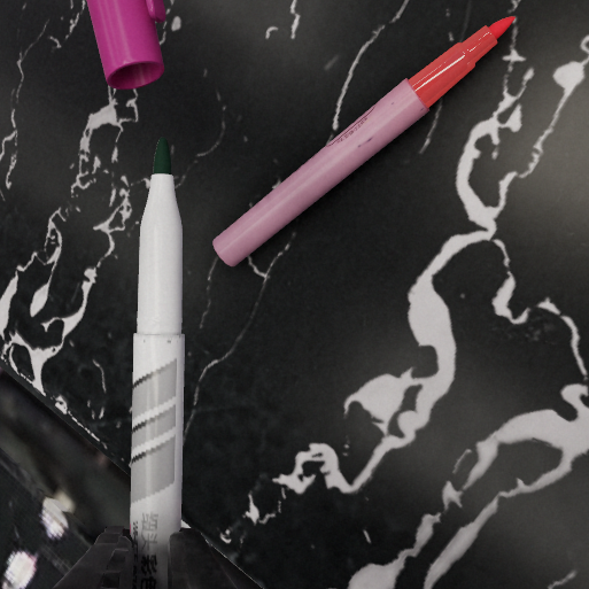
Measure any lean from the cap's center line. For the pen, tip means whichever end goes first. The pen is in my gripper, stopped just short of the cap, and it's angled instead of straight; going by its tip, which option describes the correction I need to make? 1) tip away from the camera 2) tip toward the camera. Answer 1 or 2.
1

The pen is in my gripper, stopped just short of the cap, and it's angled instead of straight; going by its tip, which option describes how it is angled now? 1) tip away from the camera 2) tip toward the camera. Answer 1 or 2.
2

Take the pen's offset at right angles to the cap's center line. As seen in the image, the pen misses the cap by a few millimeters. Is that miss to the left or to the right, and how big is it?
To the right, 2.4 mm

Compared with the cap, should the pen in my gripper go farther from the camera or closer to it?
It should go closer to the camera.

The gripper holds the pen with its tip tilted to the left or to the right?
The tip is tilted to the right.
